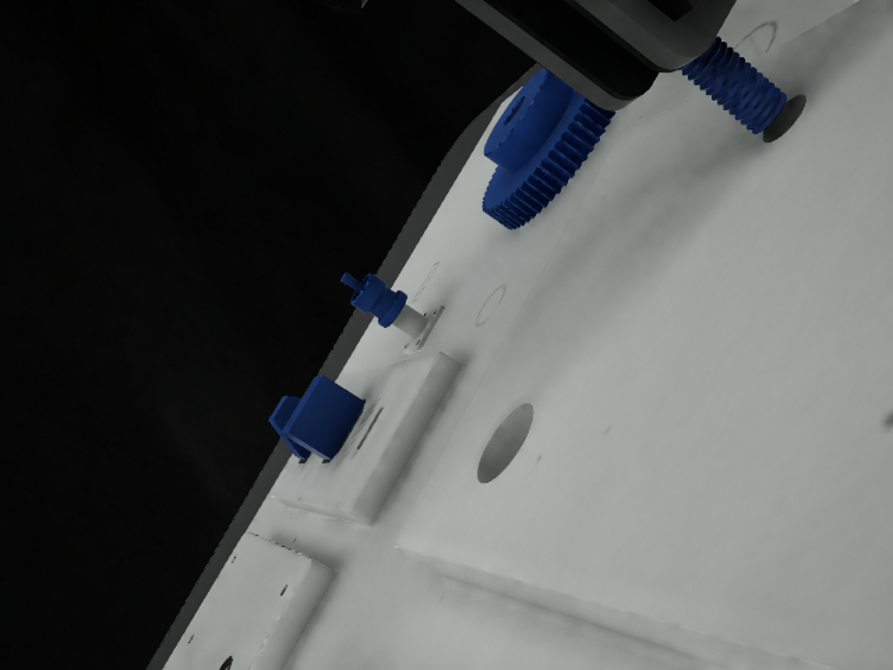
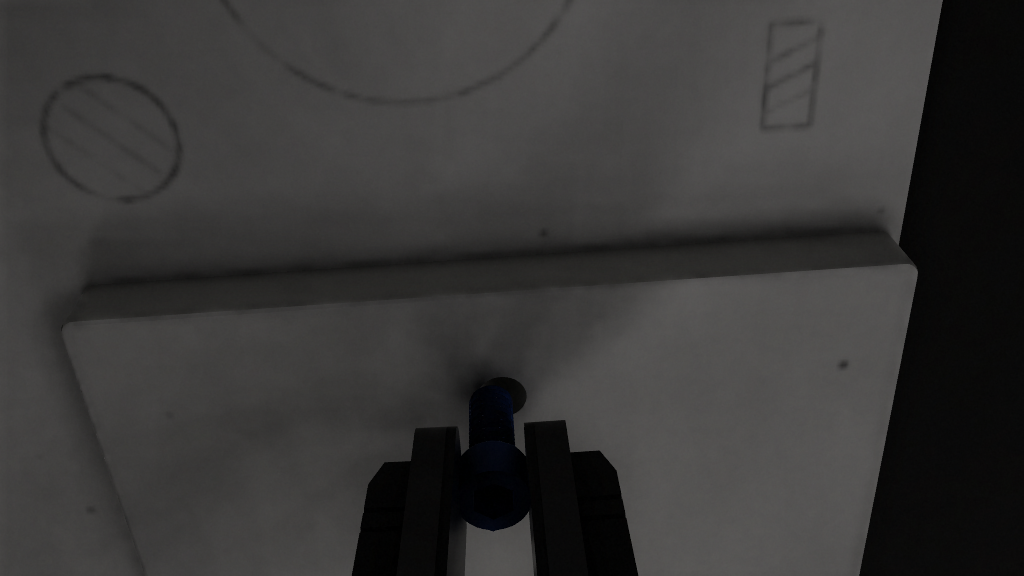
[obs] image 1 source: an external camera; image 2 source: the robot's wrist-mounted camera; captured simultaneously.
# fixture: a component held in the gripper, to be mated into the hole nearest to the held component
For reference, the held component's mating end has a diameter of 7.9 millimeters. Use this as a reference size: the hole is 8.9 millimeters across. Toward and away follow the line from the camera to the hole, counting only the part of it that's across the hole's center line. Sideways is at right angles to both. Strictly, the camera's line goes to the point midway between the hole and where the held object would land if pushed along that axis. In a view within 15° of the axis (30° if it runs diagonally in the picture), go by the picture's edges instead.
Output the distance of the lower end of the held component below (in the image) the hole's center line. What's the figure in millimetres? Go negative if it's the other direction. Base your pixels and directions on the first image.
0.9
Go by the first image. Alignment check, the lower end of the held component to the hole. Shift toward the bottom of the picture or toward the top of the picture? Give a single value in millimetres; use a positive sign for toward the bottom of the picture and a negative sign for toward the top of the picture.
-0.9
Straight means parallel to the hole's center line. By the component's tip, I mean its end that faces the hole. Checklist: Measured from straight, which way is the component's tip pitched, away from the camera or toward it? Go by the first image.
The tip is pitched 2.3° toward the camera.
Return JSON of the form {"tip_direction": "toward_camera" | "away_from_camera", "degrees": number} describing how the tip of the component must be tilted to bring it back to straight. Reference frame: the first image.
{"tip_direction": "away_from_camera", "degrees": 2.3}
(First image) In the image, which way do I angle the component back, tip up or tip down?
Tip up
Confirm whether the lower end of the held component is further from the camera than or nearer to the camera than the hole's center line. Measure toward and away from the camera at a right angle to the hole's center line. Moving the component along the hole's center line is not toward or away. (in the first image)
further
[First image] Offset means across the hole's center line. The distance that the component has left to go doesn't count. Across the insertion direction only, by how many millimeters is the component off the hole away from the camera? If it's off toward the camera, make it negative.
+2.0 mm
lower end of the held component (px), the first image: [769, 114]
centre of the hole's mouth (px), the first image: [783, 118]
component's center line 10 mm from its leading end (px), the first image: [723, 75]
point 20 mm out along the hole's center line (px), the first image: [688, 42]
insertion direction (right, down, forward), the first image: [0.81, 0.54, 0.23]
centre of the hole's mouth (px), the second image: [501, 397]
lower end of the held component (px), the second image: [490, 401]
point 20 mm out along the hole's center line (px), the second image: [507, 469]
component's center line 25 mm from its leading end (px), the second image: [493, 489]
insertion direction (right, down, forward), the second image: [-0.05, -0.51, 0.86]
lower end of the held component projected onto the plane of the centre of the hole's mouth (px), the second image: [490, 396]
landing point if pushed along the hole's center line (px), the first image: [776, 120]
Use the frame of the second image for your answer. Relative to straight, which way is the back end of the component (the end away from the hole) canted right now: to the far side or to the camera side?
Camera side
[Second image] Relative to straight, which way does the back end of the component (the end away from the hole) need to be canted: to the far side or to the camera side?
Far side
